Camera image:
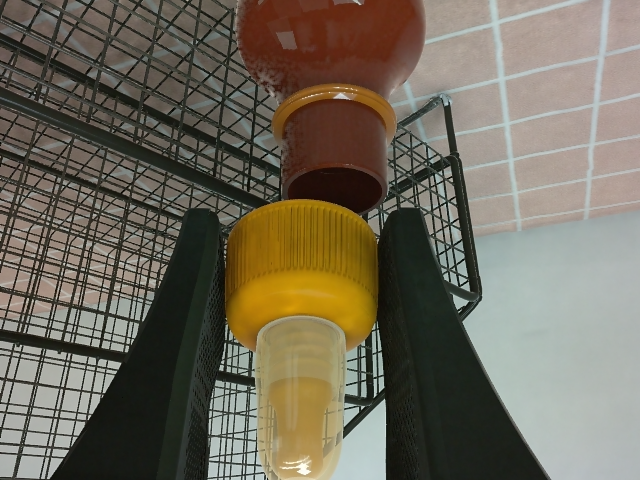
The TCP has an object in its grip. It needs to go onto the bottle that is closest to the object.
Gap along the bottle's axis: 13.8 mm
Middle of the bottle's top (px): x=334, y=193
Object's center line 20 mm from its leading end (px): x=302, y=330
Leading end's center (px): x=302, y=249
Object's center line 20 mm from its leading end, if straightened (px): x=301, y=338

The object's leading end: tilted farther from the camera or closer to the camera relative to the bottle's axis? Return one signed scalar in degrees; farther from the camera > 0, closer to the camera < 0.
12

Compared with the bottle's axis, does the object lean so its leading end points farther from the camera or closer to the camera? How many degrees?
12° farther

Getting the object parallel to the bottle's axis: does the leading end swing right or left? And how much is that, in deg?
1° right
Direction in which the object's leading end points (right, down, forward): [-0.02, -0.77, 0.63]
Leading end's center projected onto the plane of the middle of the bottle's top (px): x=302, y=195
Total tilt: 12°
